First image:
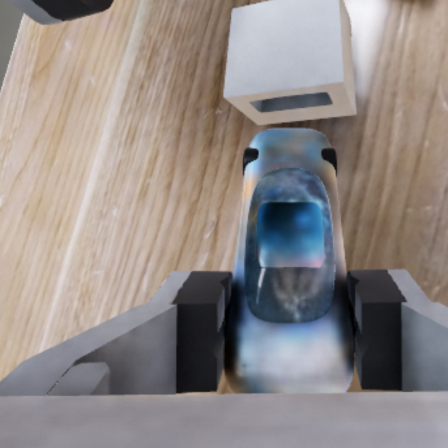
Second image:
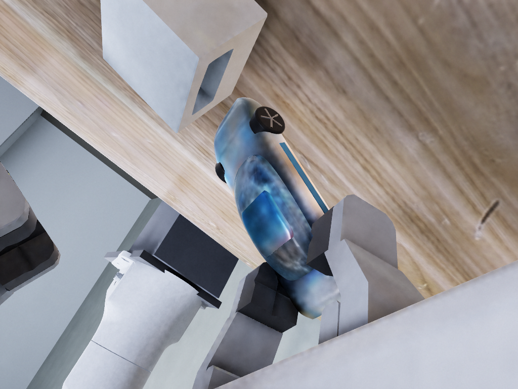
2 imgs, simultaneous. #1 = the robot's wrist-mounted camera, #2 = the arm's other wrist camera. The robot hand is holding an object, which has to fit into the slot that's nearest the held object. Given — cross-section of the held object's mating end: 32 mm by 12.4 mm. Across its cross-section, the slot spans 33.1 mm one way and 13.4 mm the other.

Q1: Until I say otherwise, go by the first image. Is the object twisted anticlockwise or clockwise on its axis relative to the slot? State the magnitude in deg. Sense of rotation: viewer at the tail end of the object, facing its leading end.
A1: Clockwise, 18°
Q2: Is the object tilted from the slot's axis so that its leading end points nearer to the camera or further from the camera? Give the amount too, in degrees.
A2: Further, 21°
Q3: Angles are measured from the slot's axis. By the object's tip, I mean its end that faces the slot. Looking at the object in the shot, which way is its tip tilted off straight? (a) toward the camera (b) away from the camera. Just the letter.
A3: b
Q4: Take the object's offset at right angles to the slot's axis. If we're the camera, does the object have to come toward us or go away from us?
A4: away from us
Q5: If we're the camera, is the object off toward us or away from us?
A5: toward us
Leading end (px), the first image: (290, 129)
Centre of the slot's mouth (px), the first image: (290, 102)
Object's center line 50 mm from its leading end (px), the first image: (289, 269)
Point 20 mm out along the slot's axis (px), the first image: (290, 150)
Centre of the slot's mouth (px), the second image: (210, 85)
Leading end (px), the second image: (227, 113)
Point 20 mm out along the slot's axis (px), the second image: (247, 123)
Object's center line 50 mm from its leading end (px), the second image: (297, 231)
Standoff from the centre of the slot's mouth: 13.0 mm
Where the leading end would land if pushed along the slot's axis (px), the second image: (202, 88)
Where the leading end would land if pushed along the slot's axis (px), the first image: (290, 98)
